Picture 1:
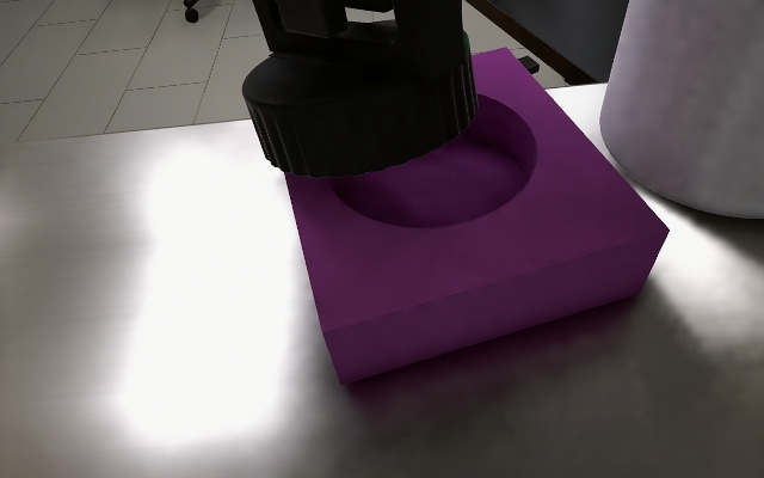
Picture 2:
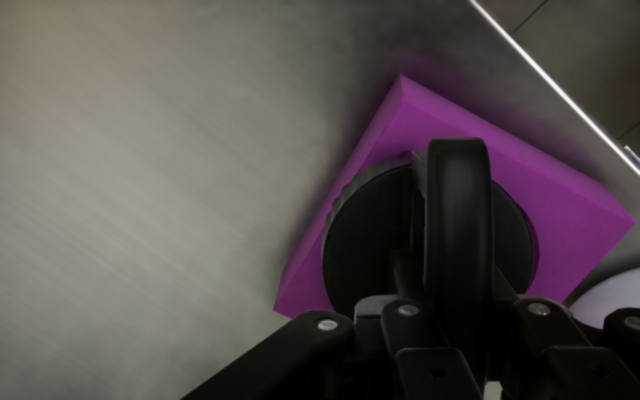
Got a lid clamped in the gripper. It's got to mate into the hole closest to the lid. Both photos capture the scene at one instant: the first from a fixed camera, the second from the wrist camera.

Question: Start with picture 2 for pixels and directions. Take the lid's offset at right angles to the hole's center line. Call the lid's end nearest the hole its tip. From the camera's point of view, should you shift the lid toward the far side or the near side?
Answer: The far side
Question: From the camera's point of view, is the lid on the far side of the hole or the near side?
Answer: The near side
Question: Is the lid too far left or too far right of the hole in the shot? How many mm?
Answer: Left, 8.8 mm
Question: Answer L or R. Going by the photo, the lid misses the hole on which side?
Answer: L
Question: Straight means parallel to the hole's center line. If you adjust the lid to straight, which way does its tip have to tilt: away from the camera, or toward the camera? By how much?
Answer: Toward the camera, 11.9 degrees
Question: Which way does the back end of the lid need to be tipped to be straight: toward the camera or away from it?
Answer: The back end needs to be tipped away from the camera.
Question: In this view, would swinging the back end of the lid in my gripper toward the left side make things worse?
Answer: No
